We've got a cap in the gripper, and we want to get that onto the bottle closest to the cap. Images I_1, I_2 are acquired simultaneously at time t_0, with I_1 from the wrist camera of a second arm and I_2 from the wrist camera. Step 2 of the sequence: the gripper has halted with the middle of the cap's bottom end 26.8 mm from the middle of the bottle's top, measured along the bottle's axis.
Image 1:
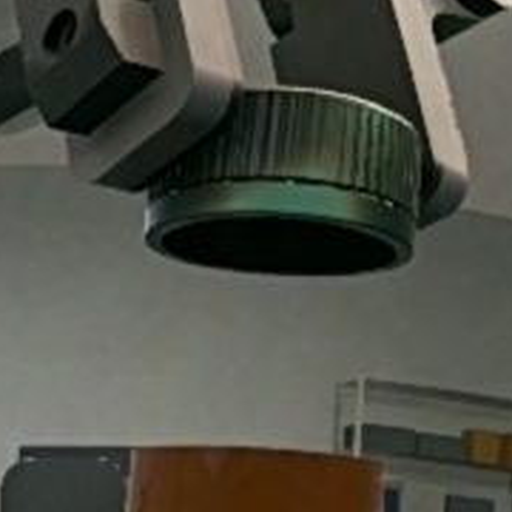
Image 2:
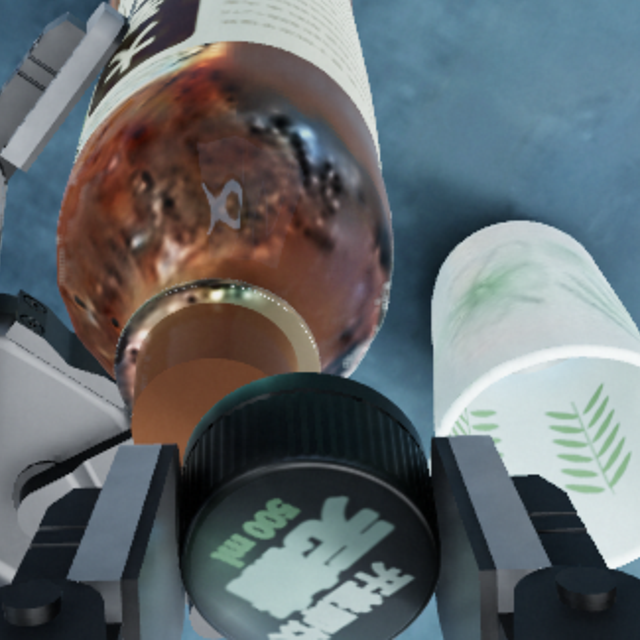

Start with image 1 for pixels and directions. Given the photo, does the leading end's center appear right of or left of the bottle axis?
Right
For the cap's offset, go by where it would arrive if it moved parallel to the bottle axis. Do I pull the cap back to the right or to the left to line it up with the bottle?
left
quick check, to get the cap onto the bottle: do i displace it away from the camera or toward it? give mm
toward the camera, 19.3 mm
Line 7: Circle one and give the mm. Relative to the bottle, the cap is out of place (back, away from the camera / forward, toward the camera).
Back, away from the camera, 19.3 mm
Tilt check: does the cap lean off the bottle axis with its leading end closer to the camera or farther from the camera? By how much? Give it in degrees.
Closer, 1°
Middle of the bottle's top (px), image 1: (258, 454)
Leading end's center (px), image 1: (279, 248)
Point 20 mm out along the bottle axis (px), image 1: (268, 266)
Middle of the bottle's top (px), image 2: (214, 429)
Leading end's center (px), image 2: (304, 473)
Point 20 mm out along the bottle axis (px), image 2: (205, 523)
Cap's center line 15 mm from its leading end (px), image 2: (307, 560)
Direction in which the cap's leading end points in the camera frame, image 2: [0.01, -0.36, 0.93]
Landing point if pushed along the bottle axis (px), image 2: (304, 350)
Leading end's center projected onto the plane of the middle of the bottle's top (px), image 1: (268, 463)
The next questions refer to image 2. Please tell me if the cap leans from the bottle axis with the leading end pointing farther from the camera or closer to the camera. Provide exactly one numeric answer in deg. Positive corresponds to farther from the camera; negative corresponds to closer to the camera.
1
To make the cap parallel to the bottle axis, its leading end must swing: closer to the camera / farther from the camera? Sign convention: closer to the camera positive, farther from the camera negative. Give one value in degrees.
1
